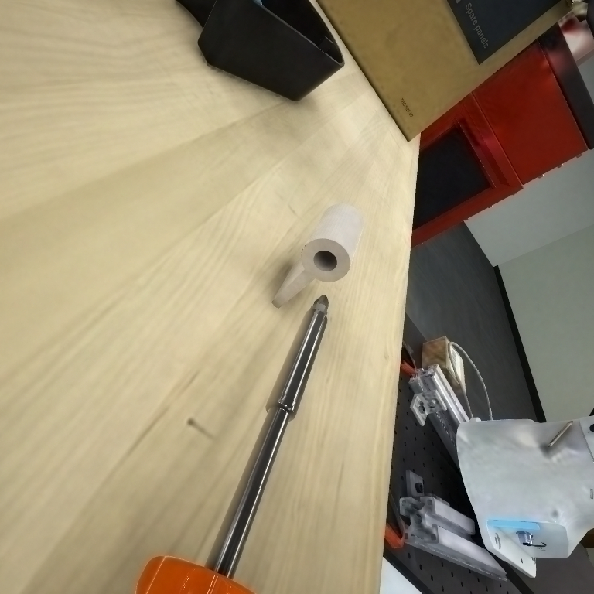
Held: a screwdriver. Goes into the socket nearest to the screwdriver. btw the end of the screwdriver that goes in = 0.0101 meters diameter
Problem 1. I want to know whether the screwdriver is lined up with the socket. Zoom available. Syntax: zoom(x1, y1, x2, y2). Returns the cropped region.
zoom(290, 200, 430, 340)
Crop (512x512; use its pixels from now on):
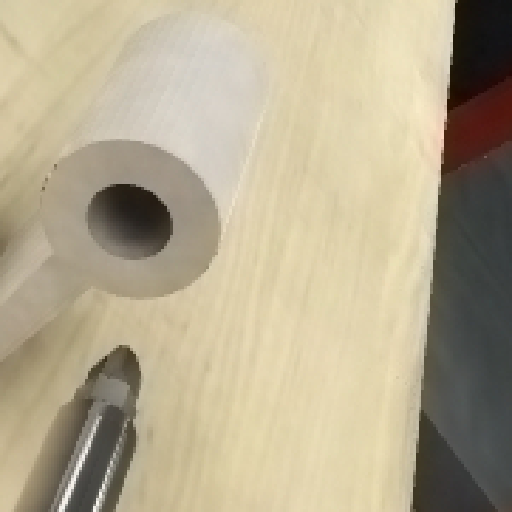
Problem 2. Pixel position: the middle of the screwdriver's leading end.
[124, 352]
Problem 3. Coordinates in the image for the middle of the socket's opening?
[128, 222]
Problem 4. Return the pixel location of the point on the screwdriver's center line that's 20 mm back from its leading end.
[83, 459]
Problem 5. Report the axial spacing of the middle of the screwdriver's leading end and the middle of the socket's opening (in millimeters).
27.8 mm
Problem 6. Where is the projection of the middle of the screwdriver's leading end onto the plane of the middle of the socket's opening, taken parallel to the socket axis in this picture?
[171, 236]
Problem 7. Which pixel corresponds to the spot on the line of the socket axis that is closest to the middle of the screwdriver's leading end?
[76, 336]
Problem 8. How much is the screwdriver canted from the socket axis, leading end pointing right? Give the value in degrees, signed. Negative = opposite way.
0
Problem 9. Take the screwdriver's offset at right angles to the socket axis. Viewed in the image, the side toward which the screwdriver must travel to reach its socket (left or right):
Left
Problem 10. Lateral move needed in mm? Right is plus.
-6.3 mm
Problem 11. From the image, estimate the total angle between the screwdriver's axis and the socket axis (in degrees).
0°
